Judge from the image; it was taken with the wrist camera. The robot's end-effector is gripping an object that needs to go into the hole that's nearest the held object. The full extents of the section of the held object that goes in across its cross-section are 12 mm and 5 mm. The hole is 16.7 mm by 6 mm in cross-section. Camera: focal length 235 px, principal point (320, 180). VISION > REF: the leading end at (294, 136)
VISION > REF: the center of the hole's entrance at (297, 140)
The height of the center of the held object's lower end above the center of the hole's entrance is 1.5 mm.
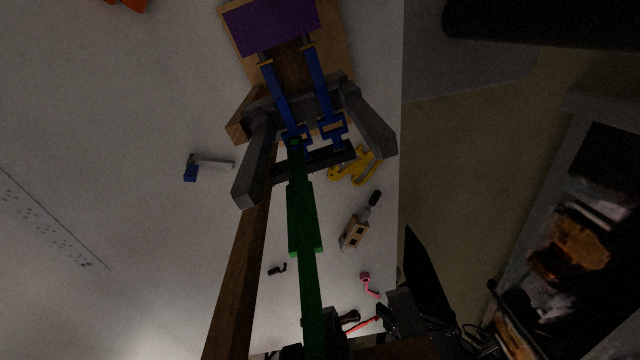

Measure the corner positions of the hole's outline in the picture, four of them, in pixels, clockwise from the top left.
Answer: (285, 139), (306, 132), (309, 140), (288, 147)
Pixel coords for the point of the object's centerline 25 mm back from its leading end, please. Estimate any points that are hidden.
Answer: (296, 155)
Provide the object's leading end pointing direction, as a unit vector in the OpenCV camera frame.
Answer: [-0.14, -0.66, 0.74]
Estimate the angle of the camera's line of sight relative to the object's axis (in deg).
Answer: 32
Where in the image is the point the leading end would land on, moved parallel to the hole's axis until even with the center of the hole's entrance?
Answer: (294, 136)
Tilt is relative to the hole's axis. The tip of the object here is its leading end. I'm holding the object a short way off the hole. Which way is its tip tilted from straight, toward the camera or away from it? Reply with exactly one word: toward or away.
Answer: toward
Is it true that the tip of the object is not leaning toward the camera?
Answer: No
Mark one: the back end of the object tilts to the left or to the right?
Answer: right
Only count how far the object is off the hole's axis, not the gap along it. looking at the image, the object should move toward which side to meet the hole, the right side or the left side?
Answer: the right side
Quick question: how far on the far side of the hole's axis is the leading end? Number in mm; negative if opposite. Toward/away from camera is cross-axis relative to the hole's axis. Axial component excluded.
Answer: -3.3
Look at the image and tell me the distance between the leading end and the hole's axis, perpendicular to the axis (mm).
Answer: 4.1
